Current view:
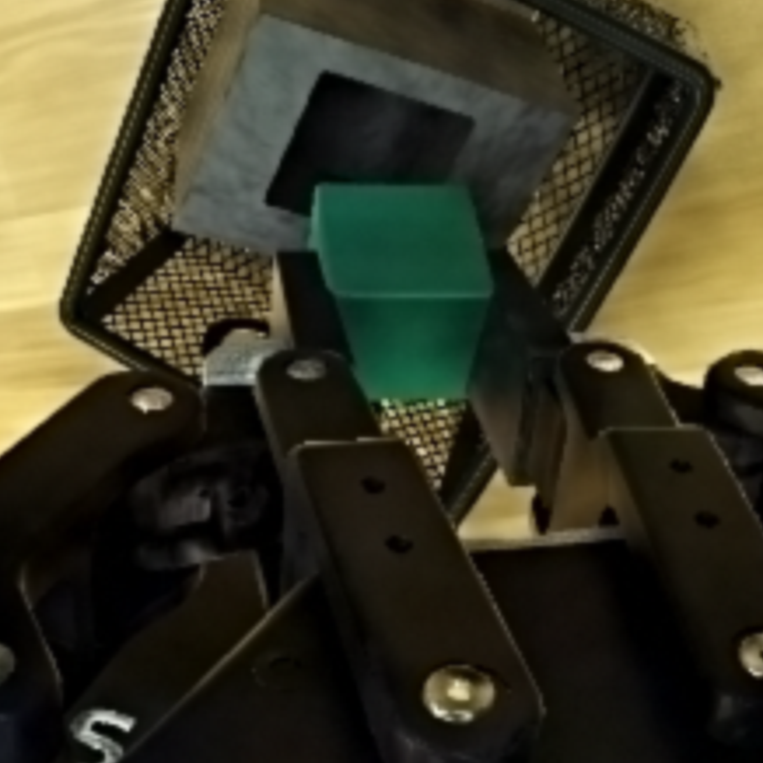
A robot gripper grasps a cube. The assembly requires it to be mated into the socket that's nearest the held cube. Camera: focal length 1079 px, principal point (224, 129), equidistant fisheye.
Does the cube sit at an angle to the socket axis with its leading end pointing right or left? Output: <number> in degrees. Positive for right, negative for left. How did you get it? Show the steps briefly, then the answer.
Leading end at (382, 238)
20 mm back along its center line: (398, 326)
If it were straight, that would be at (396, 317)
The difference has a component of 0.4 px right
At about 6.43 px/mm, that's 0.4 / 6.43 = 0.1 mm
Its back end leans asin(0.1 / 20) = 0° that way
So: 0

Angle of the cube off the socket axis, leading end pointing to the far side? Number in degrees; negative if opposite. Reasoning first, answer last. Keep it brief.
If it were straight, the cube would be seen about 39° from end-on
It's seen about 44° from end-on
Its back end leans 44 - 39 = 5° to the far side, so its leading end points to the near side
So: -5

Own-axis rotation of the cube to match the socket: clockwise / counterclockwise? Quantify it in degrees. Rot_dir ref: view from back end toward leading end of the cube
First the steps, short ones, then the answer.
Across its leading end, its midline runs from (308, 237) to (455, 238)
Matched to the socket, that would run from (313, 221) to (448, 254)
So it's rolled about 17° counterclockwise
So: 17° clockwise

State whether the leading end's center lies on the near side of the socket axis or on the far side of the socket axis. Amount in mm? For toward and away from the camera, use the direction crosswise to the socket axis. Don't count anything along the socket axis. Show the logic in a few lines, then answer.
Leading end at (382, 238), socket at (368, 162)
Gap along the axis ≈ 2.1 mm
Pushed straight in, it lands at (381, 230)
Its miss has a component of 69.7 px to the far side
Scale that way ≈ 4.82 px/mm
Offset = 69.7 / 4.82 = 14.5 mm
So: 14.5 mm to the far side

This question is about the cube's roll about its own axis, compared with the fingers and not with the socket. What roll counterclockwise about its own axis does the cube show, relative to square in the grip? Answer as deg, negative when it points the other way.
0
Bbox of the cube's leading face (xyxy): [301, 180, 469, 290]
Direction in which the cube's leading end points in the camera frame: [-0.01, -0.61, 0.79]
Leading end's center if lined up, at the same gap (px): (369, 169)
